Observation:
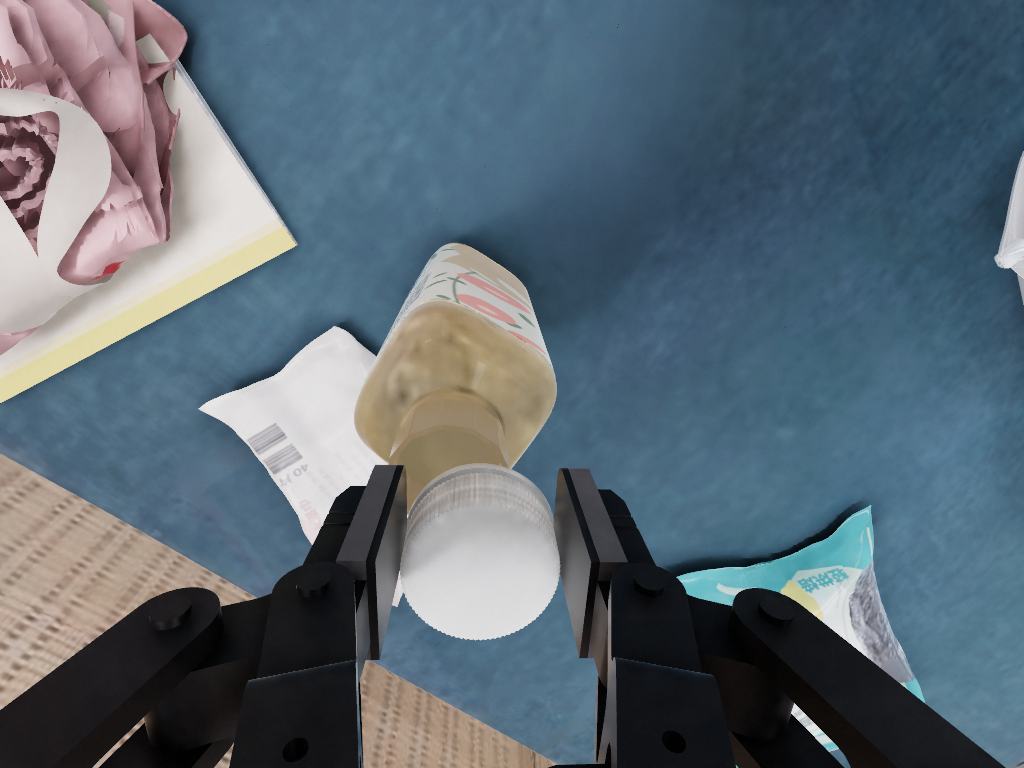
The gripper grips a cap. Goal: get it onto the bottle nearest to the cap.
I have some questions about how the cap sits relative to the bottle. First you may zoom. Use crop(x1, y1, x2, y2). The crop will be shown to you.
crop(280, 290, 600, 610)
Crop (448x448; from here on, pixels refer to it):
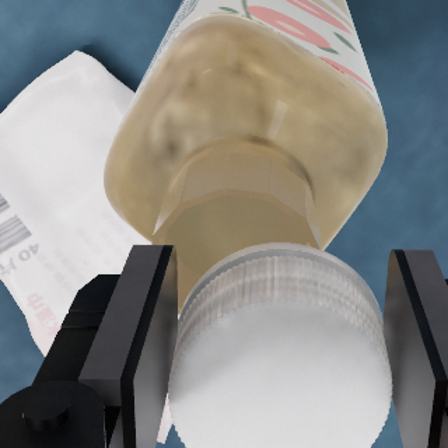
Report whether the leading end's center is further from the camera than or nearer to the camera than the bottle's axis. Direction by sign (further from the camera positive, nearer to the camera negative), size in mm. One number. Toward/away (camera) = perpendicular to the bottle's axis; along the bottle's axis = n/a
10.4
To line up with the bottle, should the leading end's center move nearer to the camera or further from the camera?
Nearer
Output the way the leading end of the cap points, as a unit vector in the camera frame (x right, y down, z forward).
[-0.06, -0.27, 0.96]
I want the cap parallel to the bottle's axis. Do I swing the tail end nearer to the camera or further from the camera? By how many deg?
8 degrees further
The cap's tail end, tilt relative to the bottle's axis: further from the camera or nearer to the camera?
Nearer
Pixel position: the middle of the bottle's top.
(235, 264)
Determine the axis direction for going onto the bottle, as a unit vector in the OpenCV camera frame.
[-0.06, -0.39, 0.92]
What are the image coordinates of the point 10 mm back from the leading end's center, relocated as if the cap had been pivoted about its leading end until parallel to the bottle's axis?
(280, 374)
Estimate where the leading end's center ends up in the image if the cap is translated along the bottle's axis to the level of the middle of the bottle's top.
(280, 311)
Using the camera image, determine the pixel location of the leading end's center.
(280, 336)
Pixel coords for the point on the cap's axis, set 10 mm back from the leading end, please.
(281, 368)
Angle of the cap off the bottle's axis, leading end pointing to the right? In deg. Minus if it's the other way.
0
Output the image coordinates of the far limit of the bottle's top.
(233, 334)
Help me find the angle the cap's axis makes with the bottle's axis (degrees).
8
